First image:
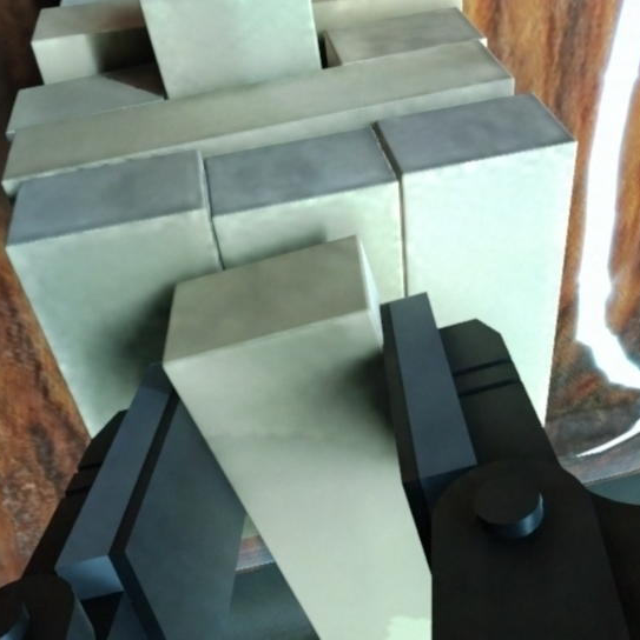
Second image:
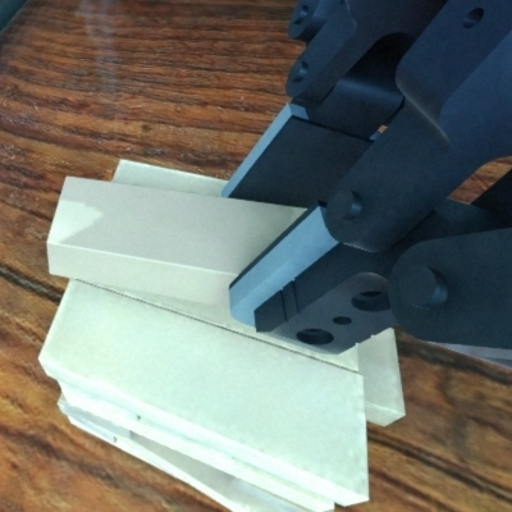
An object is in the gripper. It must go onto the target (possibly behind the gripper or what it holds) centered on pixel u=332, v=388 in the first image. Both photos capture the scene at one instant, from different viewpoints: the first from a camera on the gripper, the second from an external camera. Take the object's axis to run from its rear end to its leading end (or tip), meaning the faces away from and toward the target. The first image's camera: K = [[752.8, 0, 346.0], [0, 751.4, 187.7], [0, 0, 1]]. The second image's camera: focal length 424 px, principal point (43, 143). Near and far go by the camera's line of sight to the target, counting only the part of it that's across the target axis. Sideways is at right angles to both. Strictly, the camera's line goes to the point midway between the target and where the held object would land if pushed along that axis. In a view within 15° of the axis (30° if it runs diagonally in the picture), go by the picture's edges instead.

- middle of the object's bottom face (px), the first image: (343, 440)
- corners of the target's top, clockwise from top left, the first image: (206, 217), (401, 179), (416, 502), (283, 535)
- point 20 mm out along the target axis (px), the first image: (361, 501)
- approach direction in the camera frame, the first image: [-0.21, -0.56, 0.80]
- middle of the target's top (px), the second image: (203, 276)
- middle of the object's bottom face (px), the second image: (188, 260)
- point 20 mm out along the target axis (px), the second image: (210, 240)
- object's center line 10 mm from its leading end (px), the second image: (194, 239)
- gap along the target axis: 6 mm
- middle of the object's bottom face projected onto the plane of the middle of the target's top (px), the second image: (186, 271)
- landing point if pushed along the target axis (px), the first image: (334, 407)
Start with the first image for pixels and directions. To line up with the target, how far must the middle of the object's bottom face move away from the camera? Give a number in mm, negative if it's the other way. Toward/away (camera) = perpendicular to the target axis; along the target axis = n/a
-5
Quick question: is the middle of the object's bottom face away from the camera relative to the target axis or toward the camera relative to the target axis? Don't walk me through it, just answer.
away
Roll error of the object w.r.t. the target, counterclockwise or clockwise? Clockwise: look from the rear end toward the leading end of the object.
counterclockwise
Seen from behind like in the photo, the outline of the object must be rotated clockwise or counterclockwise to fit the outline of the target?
clockwise
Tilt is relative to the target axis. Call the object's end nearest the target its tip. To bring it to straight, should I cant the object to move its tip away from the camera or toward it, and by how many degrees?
Tip toward the camera, 4°
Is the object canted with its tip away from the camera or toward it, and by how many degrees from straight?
Tip away from the camera, 4°
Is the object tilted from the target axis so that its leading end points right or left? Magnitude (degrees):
7° right
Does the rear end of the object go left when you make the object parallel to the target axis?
no
